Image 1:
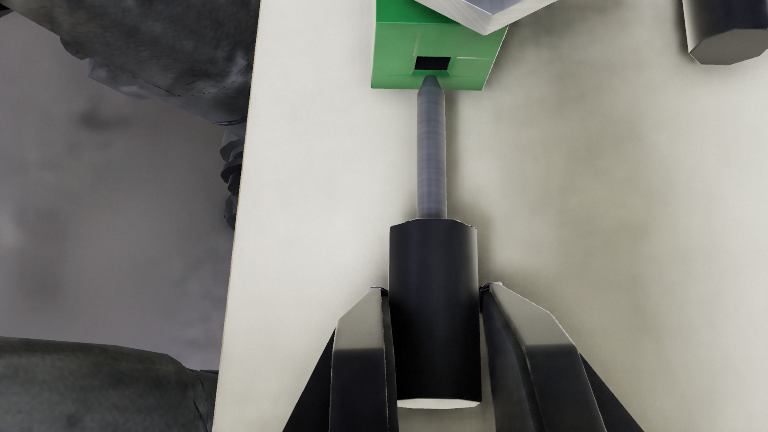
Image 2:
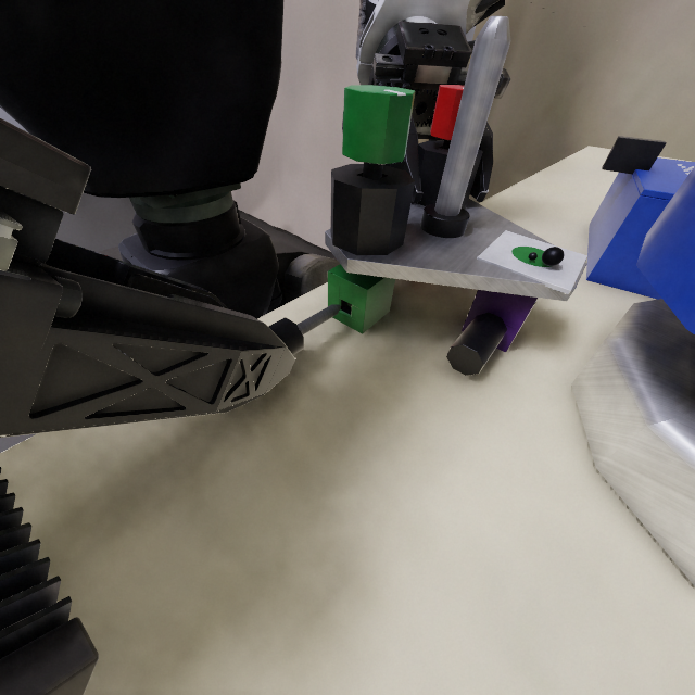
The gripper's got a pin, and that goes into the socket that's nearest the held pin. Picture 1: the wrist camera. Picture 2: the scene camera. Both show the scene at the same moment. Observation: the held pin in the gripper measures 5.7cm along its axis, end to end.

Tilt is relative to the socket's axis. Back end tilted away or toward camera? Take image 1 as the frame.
toward

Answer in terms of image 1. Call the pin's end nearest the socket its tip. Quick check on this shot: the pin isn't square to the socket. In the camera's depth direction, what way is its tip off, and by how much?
Away from the camera, 4°

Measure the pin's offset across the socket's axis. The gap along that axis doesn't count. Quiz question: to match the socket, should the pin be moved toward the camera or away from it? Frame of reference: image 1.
Away from it

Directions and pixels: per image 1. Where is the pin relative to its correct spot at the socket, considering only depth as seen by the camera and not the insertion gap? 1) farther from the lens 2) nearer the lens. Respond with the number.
2
